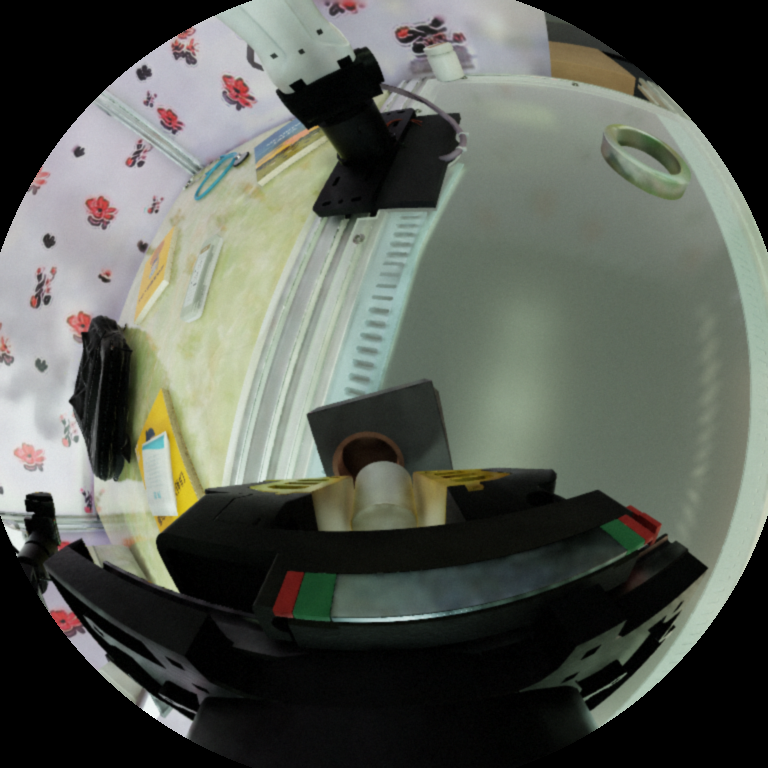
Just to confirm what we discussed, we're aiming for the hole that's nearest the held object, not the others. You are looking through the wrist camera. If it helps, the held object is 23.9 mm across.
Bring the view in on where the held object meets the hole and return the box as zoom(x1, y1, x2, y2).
zoom(300, 430, 450, 580)
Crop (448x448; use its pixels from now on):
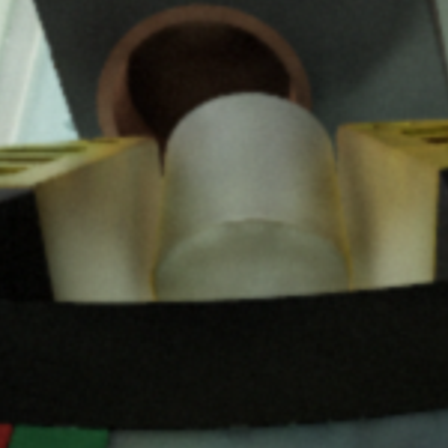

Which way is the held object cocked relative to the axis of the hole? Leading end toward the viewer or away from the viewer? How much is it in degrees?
toward, 13.6°

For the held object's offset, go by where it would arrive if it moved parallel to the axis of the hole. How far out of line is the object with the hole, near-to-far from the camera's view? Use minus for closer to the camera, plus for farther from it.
+5 mm

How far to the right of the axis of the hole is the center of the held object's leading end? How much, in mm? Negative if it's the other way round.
7

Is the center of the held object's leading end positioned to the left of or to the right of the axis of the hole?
right

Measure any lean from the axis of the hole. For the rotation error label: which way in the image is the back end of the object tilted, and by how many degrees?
Right, 1.9°

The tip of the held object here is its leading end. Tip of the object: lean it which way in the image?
Right
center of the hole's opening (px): (203, 108)
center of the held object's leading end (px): (249, 162)
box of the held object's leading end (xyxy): [165, 93, 332, 224]
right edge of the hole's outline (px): (296, 115)
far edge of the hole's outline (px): (197, 190)
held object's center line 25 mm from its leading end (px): (252, 286)
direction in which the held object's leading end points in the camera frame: [-0.01, -0.29, 0.96]
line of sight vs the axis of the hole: 20.3°
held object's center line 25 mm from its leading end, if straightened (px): (249, 247)
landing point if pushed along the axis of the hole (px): (249, 140)
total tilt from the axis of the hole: 13.7°
